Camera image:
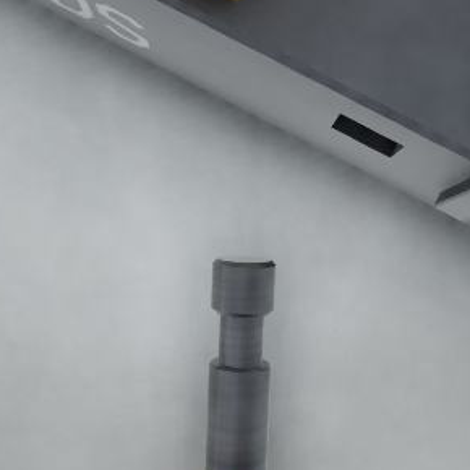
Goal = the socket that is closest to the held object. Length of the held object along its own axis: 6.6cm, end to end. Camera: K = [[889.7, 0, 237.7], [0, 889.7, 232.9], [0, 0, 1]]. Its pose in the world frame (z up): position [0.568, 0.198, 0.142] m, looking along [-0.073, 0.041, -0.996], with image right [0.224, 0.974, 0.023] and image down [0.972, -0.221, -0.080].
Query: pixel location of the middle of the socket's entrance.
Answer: [366, 136]
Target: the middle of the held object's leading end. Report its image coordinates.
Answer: [244, 259]
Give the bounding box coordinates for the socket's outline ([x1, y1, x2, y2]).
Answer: [331, 113, 404, 157]
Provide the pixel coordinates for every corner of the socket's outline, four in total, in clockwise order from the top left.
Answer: [339, 113], [404, 146], [390, 157], [331, 126]
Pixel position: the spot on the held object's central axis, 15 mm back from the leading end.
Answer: [239, 376]
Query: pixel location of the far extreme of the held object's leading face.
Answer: [244, 255]
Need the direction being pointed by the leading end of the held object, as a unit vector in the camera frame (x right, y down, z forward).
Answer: [0.04, -0.99, -0.09]
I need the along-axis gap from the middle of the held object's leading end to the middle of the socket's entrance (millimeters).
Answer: 22.8
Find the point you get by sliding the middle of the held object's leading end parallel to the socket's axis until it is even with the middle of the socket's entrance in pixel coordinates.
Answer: [326, 99]
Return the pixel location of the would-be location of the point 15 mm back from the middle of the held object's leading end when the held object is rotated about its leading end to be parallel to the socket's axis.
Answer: [189, 366]
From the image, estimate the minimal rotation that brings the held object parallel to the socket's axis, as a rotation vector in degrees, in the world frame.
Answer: [-7, -7, -25]
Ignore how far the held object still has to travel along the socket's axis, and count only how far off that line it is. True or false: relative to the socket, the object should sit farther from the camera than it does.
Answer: True
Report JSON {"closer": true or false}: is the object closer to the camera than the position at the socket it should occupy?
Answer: {"closer": true}
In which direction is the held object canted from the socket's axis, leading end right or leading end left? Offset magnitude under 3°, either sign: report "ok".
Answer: left
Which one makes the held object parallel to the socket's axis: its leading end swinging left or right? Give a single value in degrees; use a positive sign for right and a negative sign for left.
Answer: 24
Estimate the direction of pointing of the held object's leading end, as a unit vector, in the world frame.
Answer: [-0.95, 0.26, 0.18]
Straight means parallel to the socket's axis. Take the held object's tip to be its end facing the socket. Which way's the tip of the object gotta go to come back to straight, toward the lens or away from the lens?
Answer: Away
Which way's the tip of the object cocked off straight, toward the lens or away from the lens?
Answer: Toward
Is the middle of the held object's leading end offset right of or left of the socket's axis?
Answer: left
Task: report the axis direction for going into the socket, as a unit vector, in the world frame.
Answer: [-0.76, 0.65, 0.01]
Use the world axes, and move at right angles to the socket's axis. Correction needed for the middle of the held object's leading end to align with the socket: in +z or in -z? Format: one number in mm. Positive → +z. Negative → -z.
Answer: -7.9
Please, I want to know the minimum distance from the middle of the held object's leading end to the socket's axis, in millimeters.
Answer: 10.6
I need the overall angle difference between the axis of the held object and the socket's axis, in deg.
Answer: 27
